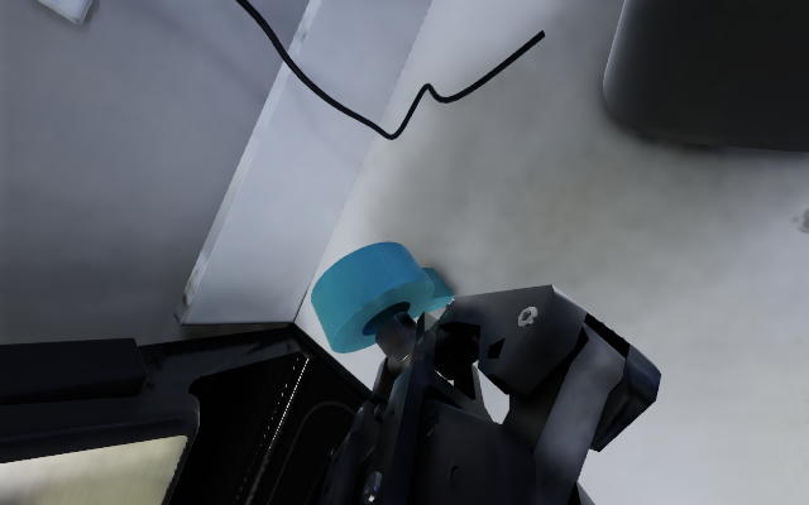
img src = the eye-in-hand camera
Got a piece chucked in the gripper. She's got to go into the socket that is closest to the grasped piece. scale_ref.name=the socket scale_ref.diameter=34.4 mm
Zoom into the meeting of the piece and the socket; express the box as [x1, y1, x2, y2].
[320, 250, 450, 380]
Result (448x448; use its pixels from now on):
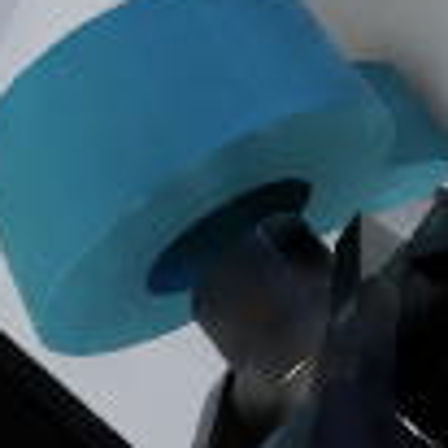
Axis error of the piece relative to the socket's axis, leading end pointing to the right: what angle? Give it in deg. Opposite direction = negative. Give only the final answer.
-8
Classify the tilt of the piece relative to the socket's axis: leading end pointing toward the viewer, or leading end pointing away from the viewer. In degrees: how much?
4° away
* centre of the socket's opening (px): (232, 238)
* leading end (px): (245, 262)
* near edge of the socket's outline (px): (214, 208)
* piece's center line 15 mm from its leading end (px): (298, 326)
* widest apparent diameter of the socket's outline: 192 px
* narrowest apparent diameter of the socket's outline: 61 px
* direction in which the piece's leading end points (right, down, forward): [-0.63, -0.58, 0.51]
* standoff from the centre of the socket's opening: 5.2 mm
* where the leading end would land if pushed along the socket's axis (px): (231, 238)
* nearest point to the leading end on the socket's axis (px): (246, 262)
